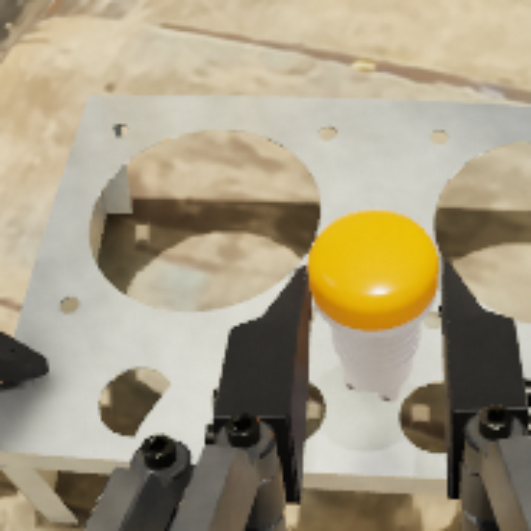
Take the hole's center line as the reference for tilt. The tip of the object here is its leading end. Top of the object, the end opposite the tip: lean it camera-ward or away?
Camera-ward
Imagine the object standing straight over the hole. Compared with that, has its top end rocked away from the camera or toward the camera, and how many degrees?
Away from the camera, 2 degrees.
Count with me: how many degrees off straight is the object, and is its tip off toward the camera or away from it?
2 degrees, toward the camera.
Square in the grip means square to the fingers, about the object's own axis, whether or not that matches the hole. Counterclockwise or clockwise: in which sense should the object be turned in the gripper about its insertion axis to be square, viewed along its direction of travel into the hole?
Counterclockwise
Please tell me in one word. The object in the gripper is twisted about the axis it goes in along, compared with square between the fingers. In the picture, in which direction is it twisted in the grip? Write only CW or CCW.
CW
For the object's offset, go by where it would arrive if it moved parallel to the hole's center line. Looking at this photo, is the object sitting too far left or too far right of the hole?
It's sitting too far left.
